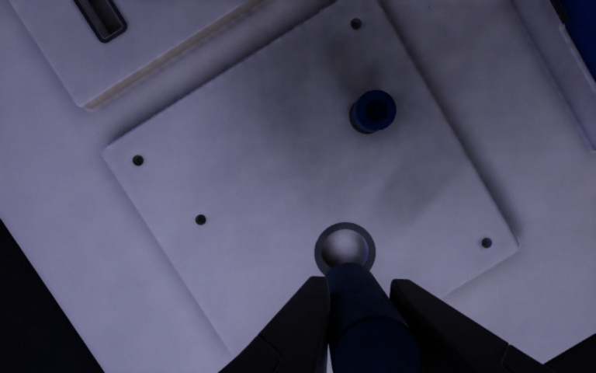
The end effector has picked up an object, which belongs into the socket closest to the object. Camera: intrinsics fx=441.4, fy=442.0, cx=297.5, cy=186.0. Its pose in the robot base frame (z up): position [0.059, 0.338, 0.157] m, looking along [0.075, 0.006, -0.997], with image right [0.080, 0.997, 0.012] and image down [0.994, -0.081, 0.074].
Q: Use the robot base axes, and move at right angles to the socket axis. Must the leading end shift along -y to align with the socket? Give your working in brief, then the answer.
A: Move right ≈ 2.7 mm, along [0.08, 1.00, 0.00]
Move toward the bottom of the picture ≈ -3.5 mm, along [1.00, -0.08, 0.00]
y: 2.7 × 1.0 + -3.5 × -0.08 = 3.0 mm
Answer: no

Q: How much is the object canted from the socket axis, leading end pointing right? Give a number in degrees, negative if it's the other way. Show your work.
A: Leading end at (349, 290)
30 mm back along its center line: (362, 325)
If it were straight, that would be at (366, 332)
The difference has a component of 3.6 px left
At about 4.55 px/mm, that's 3.6 / 4.55 = 0.8 mm
Its tail end leans asin(0.8 / 30) = 2° that way, so its leading end points right
Answer: 2

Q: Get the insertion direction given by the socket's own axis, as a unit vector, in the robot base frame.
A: [0.00, 0.00, -1.00]

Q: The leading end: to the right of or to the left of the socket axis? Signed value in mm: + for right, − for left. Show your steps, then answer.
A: Leading end at (349, 290), socket at (345, 252)
Gap along the axis ≈ 32.4 mm
Pushed straight in, it lands at (337, 262)
Its miss has a component of 7.5 px left
Scale that way ≈ 2.77 px/mm
Offset = 7.5 / 2.77 = 2.7 mm
Answer: -2.7

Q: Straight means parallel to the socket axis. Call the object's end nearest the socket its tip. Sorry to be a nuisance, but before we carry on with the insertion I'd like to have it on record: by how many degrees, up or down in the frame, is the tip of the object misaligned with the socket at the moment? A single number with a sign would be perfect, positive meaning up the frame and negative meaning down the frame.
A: -3°

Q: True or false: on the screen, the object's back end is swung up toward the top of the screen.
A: True

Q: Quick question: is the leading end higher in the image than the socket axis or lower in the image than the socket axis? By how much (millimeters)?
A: lower, 3.5 mm

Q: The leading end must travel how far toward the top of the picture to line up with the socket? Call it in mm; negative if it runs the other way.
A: 3.5

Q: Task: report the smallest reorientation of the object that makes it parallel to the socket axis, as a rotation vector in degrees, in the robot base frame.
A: [-1, 3, 0]
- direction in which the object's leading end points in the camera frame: [0.01, -0.02, 1.00]
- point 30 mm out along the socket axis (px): (357, 275)
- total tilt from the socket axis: 3°
